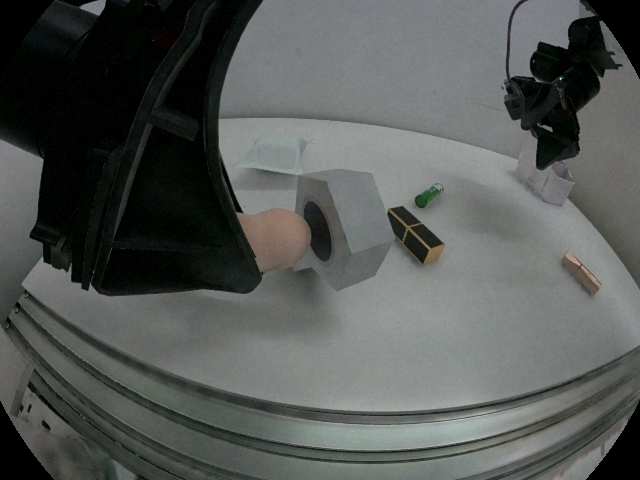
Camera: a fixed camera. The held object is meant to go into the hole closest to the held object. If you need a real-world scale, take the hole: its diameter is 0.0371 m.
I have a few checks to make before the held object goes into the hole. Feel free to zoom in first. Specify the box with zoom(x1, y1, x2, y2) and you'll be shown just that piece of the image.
zoom(220, 160, 350, 290)
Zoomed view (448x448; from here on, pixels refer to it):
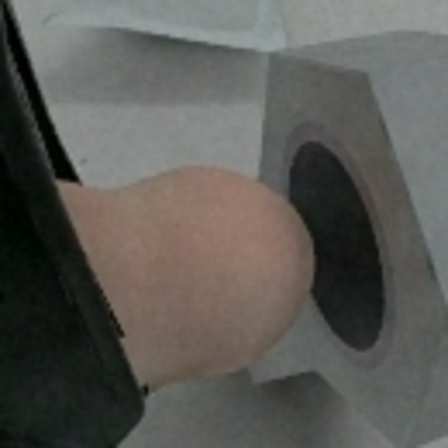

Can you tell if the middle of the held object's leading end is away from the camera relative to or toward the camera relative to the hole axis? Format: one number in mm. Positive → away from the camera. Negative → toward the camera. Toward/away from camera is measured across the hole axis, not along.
-1
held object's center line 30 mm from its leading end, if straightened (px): x=139, y=289
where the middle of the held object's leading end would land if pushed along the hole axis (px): x=330, y=237
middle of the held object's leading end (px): x=310, y=242
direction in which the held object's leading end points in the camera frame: [0.90, -0.25, 0.37]
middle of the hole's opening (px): x=331, y=247
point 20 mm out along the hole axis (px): x=222, y=278
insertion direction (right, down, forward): [0.89, -0.26, 0.37]
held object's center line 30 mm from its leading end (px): x=139, y=288
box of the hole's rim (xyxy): [288, 141, 384, 351]
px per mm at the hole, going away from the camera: 2.1
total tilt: 1 degree
